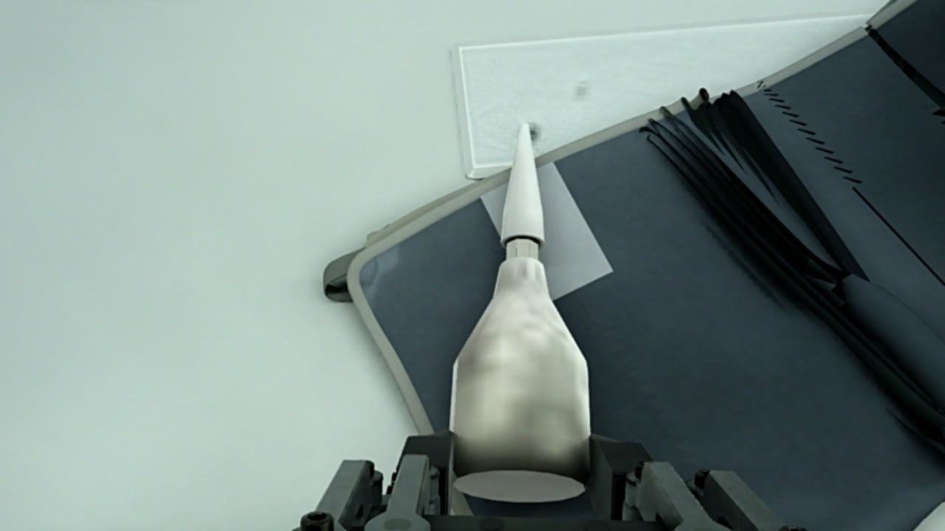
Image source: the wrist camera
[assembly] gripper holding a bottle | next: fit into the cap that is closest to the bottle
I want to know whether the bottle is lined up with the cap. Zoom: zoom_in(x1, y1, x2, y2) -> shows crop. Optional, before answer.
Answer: zoom_in(430, 220, 590, 380)
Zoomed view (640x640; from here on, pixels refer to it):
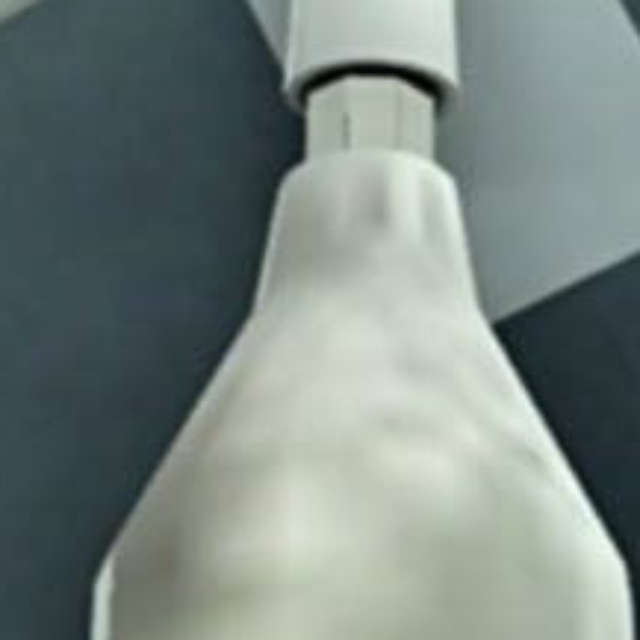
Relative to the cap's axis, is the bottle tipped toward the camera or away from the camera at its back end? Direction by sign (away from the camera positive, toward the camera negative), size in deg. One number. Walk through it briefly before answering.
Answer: If it were straight, the bottle would be seen about 65° from end-on
It's seen about 58° from end-on
Its back end leans 65 - 58 = 7° toward the camera, so its leading end points away from the camera
Answer: -7
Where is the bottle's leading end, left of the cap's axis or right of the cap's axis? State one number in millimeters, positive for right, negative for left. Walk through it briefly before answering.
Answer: Leading end at (369, 110), cap at (371, 96)
Gap along the axis ≈ 1.4 mm
Pushed straight in, it lands at (369, 96)
Its miss has a component of 1.3 px left
Scale that way ≈ 11.07 px/mm
Offset = 1.3 / 11.07 = 0.1 mm
Answer: -0.1
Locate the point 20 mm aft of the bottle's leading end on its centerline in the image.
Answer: (366, 305)
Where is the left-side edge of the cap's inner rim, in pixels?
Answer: (296, 95)
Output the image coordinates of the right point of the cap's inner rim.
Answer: (445, 97)
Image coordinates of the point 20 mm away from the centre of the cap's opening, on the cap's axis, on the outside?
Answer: (368, 303)
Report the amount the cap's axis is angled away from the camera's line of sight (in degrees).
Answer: 65°
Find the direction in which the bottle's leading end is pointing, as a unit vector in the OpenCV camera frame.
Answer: [0.05, -0.86, 0.51]
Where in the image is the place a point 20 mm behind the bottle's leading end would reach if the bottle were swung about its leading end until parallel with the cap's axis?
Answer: (366, 318)
